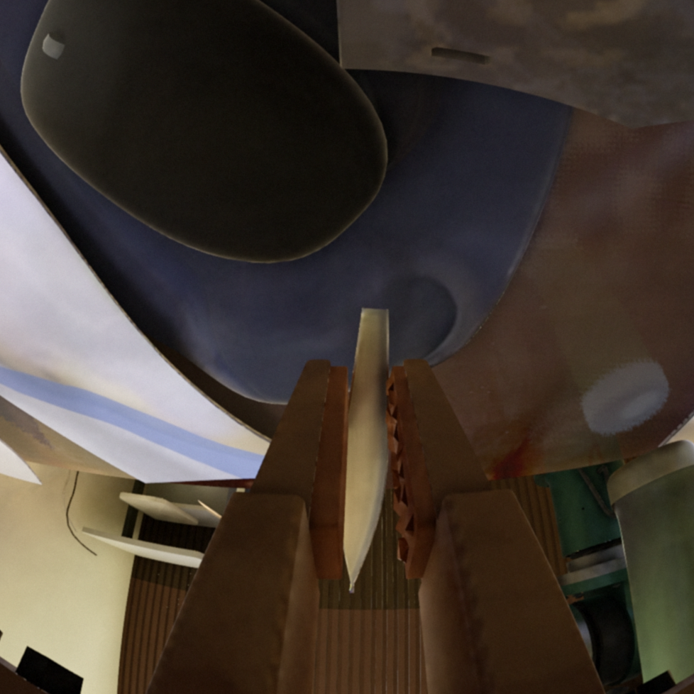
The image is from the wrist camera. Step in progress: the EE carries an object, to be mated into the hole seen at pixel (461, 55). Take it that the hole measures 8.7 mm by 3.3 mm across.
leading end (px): (375, 308)
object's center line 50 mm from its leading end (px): (356, 536)
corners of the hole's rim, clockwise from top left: (433, 46), (496, 57), (487, 65), (428, 55)
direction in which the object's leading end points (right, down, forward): [0.05, -0.97, -0.24]
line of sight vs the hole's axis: 65°
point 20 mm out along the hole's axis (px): (460, 190)
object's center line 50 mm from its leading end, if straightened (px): (363, 513)
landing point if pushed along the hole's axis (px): (382, 77)
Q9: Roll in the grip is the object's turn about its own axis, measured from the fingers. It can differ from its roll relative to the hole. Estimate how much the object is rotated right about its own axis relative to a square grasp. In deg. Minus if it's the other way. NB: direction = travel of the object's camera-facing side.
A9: 0
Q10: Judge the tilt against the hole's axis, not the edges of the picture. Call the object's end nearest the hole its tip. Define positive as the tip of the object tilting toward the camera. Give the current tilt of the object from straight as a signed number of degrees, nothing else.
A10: -9
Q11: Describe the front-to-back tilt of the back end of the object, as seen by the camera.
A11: Leaning toward the camera
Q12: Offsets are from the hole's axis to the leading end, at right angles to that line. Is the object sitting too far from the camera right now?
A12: Yes
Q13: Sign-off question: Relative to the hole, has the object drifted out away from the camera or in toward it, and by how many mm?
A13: Out away from the camera, 10.7 mm
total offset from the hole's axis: 15.9 mm
